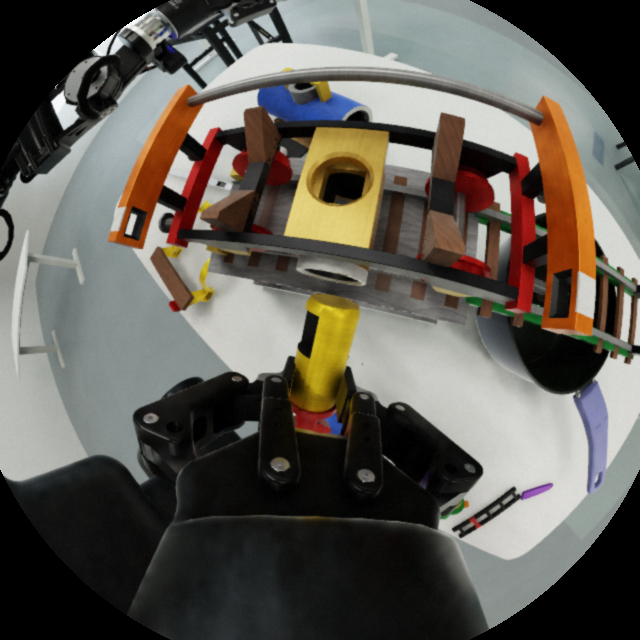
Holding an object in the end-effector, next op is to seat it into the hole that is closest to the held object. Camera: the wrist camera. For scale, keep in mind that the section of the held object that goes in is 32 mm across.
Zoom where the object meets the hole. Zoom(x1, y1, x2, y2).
zoom(200, 210, 470, 480)
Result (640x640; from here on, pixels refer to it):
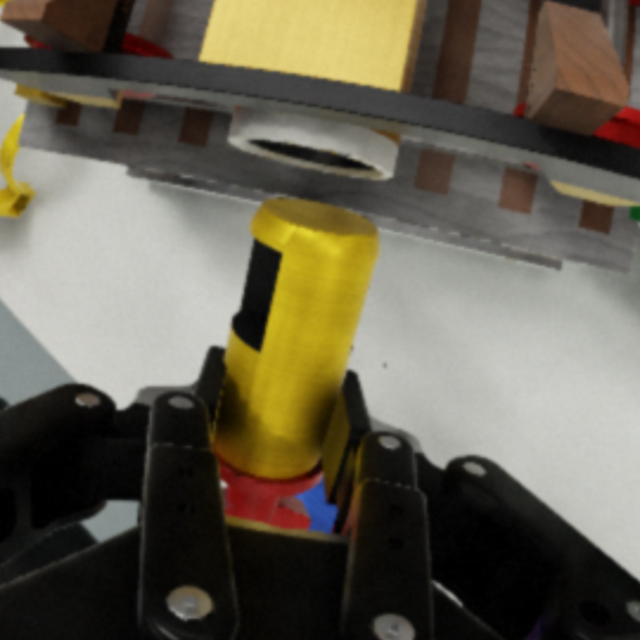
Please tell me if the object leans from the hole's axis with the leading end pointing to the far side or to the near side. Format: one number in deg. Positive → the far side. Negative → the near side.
-15
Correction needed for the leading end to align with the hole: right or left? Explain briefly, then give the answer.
Leading end at (320, 215), hole at (309, 157)
Gap along the axis ≈ 13.3 mm
Pushed straight in, it lands at (332, 161)
Its miss has a component of 22.7 px right
Scale that way ≈ 4.15 px/mm
Offset = 22.7 / 4.15 = 5.5 mm
=> Left
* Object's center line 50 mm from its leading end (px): (278, 392)
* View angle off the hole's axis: 83 degrees
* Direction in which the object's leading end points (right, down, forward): [0.21, -0.92, -0.32]
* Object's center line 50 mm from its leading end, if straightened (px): (276, 413)
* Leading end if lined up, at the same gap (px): (298, 210)
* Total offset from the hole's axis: 5.9 mm
